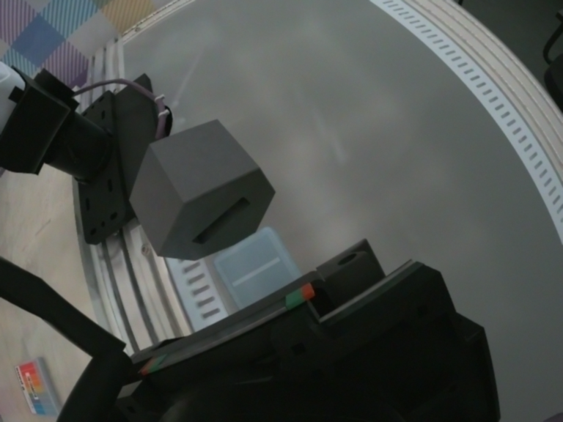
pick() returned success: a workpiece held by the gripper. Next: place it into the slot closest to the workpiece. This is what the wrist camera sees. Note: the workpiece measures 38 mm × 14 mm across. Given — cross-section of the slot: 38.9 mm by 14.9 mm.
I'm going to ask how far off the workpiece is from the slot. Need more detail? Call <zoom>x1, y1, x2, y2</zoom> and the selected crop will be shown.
<zoom>140, 160, 300, 320</zoom>
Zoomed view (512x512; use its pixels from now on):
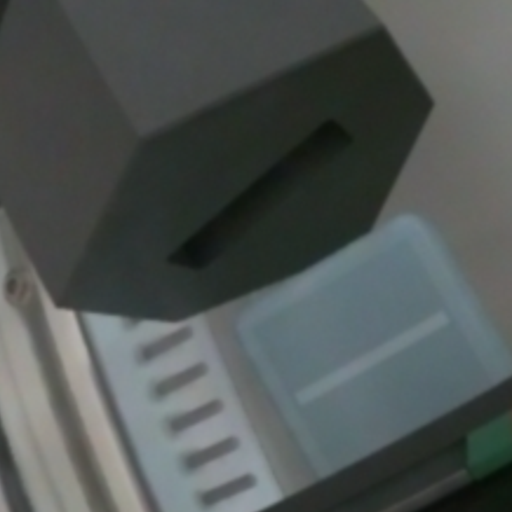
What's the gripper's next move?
Swing the workpiece's rear end 7.6° right and 8.1° closer to the camera, pivoting on its leading end. Shift the workpiece 0.0024 m left. Then slide it straight in.
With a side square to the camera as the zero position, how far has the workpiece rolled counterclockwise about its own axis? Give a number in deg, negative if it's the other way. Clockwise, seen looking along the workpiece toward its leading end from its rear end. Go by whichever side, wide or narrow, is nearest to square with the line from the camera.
11.2
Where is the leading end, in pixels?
(325, 264)
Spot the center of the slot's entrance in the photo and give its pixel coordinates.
(260, 198)
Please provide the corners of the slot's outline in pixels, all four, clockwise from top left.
(162, 261), (330, 116), (355, 139), (201, 271)
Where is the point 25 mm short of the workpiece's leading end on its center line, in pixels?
(398, 391)
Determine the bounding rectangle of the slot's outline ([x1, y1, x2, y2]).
[162, 116, 355, 271]
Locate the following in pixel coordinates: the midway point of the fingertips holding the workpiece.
(467, 494)
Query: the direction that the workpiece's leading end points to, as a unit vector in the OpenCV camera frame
[-0.50, -0.85, 0.18]
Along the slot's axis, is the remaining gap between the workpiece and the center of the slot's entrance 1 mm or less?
No
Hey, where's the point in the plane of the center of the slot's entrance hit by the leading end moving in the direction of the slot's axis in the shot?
(271, 190)
